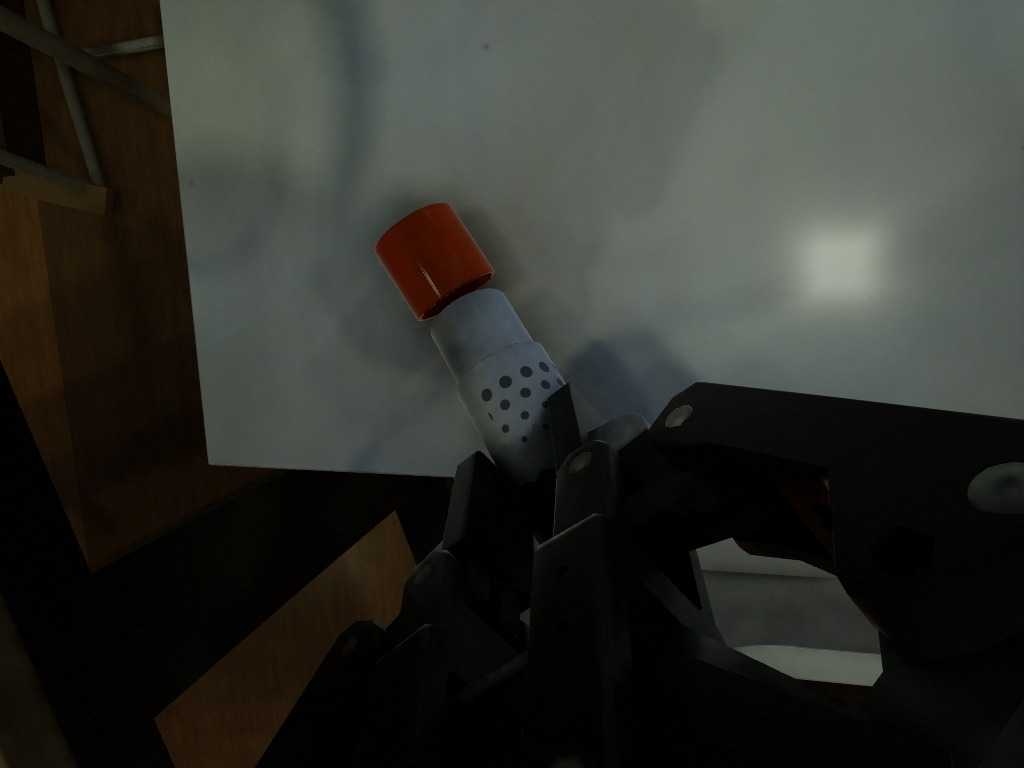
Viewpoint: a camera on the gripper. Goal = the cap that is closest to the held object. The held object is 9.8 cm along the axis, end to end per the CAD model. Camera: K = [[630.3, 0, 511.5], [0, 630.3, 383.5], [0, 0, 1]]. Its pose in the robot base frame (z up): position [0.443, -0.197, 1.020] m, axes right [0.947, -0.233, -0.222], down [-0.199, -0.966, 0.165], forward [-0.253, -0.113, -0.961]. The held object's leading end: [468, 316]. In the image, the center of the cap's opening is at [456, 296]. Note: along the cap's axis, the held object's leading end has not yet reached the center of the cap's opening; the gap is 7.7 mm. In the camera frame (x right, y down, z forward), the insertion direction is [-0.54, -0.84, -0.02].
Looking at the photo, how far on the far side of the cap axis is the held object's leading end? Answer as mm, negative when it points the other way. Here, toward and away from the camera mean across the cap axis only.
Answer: -9.6
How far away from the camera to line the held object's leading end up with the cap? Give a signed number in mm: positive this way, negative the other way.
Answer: 9.6
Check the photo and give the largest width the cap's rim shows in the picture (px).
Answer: 83 px
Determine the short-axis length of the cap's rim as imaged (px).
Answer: 12 px
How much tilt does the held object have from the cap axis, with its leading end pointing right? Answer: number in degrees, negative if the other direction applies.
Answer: 3
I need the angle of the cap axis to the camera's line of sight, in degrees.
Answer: 82°
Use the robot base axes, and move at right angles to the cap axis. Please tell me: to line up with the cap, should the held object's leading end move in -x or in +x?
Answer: -x
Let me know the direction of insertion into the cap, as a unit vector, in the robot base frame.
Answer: [-0.34, 0.94, 0.00]
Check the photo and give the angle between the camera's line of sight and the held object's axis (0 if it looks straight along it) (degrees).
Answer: 63°
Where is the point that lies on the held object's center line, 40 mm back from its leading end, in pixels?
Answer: [537, 435]
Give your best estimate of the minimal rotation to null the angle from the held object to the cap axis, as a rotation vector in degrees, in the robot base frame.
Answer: [20, 7, -3]
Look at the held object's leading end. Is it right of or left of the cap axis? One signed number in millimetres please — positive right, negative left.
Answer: -0.2
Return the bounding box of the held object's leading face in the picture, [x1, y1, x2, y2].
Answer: [430, 288, 505, 341]
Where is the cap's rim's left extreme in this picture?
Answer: [421, 319]
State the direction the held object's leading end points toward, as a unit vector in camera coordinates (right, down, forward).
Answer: [-0.47, -0.81, 0.34]
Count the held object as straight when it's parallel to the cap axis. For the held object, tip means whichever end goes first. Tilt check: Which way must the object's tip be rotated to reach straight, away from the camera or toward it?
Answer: The tip must be rotated 21° toward the camera.
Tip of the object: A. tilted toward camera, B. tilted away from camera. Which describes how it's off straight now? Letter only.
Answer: B
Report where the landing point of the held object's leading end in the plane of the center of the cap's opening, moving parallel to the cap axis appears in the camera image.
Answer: [453, 293]
